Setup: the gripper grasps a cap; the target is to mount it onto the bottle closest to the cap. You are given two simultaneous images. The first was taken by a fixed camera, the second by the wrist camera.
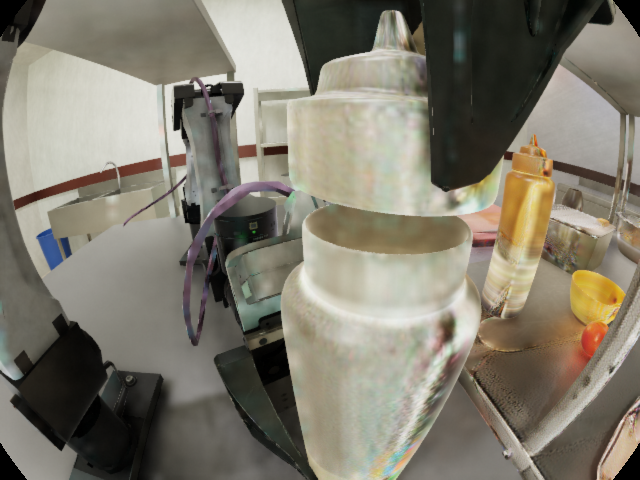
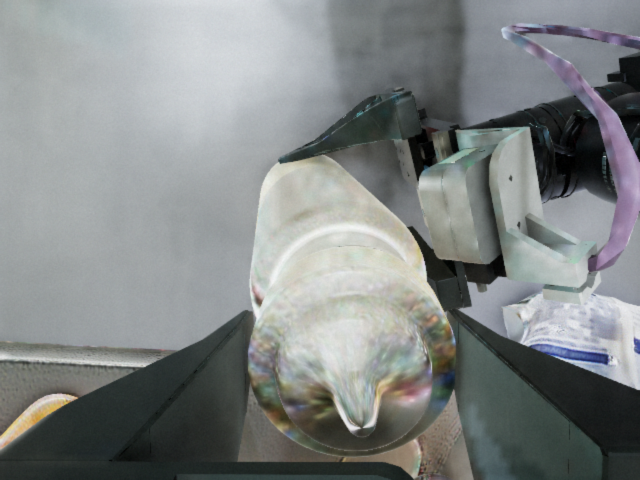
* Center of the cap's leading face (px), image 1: [393, 174]
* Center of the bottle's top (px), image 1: [388, 219]
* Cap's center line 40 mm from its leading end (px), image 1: [397, 34]
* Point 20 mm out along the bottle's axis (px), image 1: [390, 153]
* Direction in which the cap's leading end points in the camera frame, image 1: [0.02, 0.87, 0.50]
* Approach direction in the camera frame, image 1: [0.03, 0.93, 0.38]
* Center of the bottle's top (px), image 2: [350, 315]
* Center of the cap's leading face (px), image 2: [349, 335]
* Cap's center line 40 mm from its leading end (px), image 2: [354, 411]
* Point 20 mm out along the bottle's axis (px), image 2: [360, 344]
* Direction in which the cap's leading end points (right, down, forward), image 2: [0.03, -0.25, 0.97]
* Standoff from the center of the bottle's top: 14.2 mm
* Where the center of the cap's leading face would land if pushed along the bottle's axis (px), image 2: [343, 316]
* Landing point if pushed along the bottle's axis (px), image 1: [391, 221]
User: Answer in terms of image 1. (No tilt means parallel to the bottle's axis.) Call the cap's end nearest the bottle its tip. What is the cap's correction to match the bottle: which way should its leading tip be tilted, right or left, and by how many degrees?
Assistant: Right, 2.6 degrees
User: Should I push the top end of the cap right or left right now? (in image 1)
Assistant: Left
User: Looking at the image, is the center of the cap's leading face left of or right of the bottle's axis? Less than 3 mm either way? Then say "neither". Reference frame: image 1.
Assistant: neither
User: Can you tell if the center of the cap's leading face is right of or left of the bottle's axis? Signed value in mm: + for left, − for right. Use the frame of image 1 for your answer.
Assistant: -1.2
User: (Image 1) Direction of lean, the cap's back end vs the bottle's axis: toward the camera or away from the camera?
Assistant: Toward
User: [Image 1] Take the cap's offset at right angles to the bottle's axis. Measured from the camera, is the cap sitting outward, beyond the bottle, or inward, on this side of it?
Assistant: Inward
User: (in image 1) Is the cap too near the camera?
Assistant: Yes
